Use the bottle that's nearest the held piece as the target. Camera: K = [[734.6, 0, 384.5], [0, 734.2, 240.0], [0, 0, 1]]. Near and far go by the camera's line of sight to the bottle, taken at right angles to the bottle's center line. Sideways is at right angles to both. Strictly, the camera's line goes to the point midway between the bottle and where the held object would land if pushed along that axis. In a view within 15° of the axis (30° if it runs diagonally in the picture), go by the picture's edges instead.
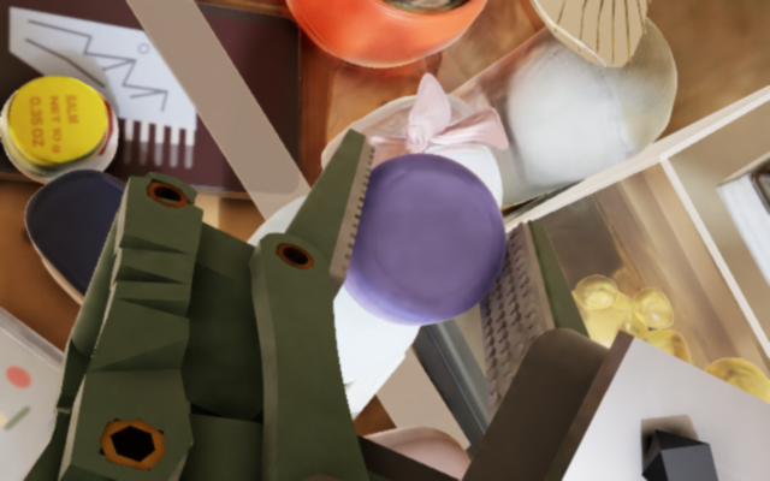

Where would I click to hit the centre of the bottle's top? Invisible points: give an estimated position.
(384, 258)

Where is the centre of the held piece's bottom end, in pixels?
(410, 244)

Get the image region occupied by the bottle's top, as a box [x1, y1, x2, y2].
[322, 197, 442, 321]

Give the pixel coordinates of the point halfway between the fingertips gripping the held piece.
(427, 218)

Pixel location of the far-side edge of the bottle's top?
(433, 230)

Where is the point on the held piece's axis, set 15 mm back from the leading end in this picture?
(428, 234)

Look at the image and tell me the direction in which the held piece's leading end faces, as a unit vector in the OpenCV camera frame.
[-0.25, 0.17, 0.95]

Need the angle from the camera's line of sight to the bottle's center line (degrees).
23.7 deg

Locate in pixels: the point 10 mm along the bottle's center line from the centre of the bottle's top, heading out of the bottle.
(396, 251)

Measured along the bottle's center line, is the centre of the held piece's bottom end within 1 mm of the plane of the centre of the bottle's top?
no

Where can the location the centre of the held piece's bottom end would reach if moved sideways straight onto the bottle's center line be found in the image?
(422, 236)

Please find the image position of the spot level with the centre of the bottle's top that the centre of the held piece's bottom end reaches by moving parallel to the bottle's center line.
(373, 265)

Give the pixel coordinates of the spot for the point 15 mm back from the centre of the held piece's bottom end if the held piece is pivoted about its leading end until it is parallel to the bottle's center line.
(434, 231)

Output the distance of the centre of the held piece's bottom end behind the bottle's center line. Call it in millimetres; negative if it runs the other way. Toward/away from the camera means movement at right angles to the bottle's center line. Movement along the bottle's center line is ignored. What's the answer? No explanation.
-4.3

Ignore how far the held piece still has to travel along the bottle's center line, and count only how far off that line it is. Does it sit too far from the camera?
No.

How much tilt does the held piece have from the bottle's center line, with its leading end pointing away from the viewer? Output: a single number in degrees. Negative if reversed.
6.8

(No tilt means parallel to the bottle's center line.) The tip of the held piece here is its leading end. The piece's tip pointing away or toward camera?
away

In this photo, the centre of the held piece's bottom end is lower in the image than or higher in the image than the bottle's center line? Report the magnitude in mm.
lower, 0.3 mm

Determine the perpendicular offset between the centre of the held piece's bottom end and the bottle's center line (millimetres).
4.3 mm
